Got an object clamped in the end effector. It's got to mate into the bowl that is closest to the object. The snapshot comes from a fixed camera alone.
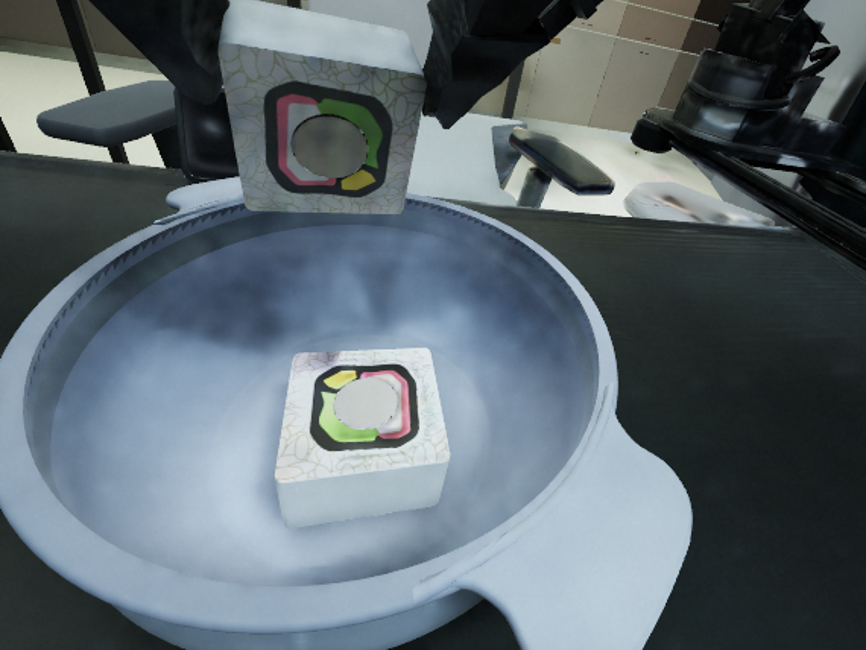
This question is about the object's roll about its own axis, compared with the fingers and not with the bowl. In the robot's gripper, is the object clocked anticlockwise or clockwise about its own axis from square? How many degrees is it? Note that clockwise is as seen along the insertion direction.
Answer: anticlockwise, 8 deg
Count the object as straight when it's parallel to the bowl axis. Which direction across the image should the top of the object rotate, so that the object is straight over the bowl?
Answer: Left
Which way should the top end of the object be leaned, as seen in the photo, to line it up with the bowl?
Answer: Left
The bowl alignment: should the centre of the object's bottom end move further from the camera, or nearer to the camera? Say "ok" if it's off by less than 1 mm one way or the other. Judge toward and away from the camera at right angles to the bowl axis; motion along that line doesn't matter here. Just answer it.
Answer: nearer
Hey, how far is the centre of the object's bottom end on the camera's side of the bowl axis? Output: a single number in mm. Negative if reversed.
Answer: -33.2
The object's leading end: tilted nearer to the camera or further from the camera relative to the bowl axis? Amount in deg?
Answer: further, 14 deg
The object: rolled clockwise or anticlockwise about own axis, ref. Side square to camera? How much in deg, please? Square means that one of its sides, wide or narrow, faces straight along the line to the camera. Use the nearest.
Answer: anticlockwise, 4 deg
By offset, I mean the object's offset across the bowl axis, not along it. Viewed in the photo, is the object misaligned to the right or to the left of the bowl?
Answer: Left
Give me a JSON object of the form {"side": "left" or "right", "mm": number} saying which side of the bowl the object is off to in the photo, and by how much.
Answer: {"side": "left", "mm": 8.6}
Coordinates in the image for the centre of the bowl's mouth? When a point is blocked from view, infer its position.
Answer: [364, 300]
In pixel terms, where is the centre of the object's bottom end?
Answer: [326, 186]
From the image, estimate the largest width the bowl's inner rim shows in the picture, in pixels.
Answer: 576 px
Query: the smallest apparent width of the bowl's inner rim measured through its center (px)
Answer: 389 px
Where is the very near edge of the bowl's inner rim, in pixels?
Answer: [383, 574]
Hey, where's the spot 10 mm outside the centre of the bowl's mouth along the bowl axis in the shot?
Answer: [365, 264]
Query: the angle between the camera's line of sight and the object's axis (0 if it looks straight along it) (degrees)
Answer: 52 deg
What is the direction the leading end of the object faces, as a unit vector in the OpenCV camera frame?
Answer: [-0.29, 0.63, 0.72]
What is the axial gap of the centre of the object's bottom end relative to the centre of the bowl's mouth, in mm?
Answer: 12.6 mm
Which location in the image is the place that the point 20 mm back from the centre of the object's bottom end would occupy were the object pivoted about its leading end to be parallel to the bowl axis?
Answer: [323, 108]
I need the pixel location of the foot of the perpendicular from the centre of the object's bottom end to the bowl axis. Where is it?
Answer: [365, 254]
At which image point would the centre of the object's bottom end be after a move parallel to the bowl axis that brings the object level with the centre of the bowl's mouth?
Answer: [328, 227]
